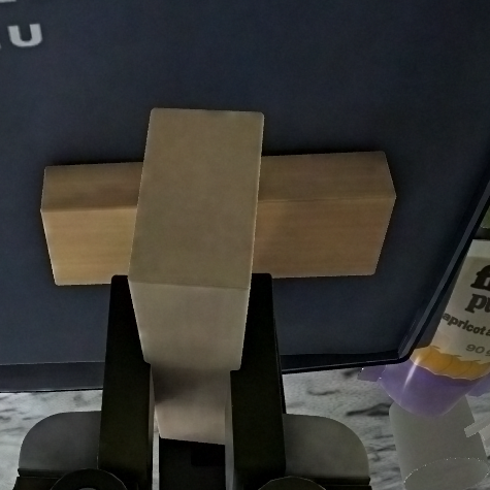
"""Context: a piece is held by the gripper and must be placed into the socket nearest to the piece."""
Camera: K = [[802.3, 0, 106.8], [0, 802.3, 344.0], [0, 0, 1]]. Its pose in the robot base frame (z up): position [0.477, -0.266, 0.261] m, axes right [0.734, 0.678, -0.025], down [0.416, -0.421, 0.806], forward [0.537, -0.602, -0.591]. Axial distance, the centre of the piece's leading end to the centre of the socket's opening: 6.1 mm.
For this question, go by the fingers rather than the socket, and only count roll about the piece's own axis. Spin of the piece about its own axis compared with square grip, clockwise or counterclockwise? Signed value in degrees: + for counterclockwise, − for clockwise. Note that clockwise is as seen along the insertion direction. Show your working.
Across its leading end, its midline runs from (166, 380) to (235, 387)
Square in the fingers, that would run from (165, 383) to (236, 384)
So it's rolled about 5° clockwise
So: -5

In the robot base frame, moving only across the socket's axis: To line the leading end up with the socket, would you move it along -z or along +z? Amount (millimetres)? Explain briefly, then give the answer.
Move right ≈ 5.4 mm, along [0.67, 0.74, 0.07]
Move farther from the camera ≈ -2.7 mm, along [0.05, 0.05, -1.00]
z: 5.4 × 0.07 + -2.7 × -1.0 = 3.1 mm
So: +z, 3.1 mm

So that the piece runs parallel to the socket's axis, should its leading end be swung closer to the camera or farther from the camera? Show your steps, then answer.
If it were straight, the piece would be seen about 33° from end-on
It's seen about 18° from end-on
Its tail end leans 33 - 18 = 15° closer to the camera, so its leading end points farther from the camera
So: Closer

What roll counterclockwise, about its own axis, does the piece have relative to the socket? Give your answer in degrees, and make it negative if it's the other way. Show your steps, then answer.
Across its leading end, its midline runs from (166, 380) to (235, 387)
Matched to the socket, that would run from (165, 385) to (235, 383)
So it's rolled about 7° clockwise
So: -7

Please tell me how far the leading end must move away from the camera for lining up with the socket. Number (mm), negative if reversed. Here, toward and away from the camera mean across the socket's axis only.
-2.7

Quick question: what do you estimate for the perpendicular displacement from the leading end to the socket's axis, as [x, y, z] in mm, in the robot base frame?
[3.5, 3.9, 3.1]

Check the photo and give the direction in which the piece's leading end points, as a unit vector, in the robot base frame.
[0.73, -0.63, -0.26]

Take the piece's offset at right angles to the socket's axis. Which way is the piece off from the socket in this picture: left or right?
left

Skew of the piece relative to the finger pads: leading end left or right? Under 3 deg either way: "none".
none

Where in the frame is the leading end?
(200, 384)

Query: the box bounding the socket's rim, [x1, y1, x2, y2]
[188, 360, 267, 466]

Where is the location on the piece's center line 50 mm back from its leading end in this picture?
(199, 281)

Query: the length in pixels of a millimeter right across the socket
4.7

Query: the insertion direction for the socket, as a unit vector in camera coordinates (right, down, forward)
[0.09, 0.59, 0.80]

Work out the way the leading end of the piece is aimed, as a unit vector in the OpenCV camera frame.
[0.11, 0.36, 0.93]

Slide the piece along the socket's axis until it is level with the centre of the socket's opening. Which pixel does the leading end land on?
(200, 399)
